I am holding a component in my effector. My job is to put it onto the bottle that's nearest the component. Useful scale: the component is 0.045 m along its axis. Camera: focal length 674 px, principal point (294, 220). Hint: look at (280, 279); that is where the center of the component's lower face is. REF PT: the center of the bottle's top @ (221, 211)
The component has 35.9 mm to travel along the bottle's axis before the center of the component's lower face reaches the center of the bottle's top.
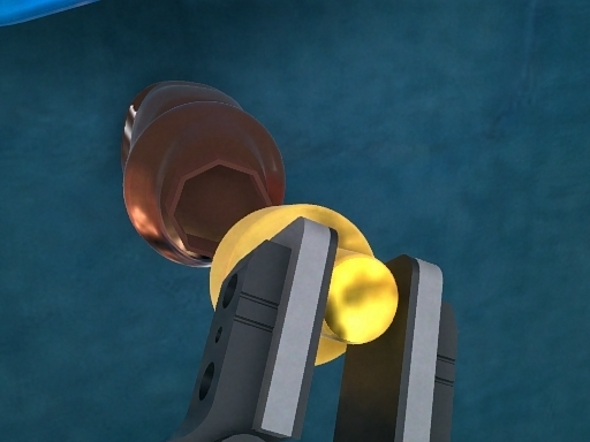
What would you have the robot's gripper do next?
Swing the component's tail end 6 degrees to the left and 14 degrees toward the bottom of the picture, pivoting on its leading end. Shift the component 9.1 mm to the left and 8.7 mm toward the top of the picture. Then slide it straight on.
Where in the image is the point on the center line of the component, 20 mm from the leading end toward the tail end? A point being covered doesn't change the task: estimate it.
(310, 287)
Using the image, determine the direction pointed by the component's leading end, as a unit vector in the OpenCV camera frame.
[-0.33, 0.00, 0.94]
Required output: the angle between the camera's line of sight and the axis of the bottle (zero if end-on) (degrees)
16 degrees
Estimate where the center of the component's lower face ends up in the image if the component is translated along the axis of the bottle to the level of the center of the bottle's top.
(253, 239)
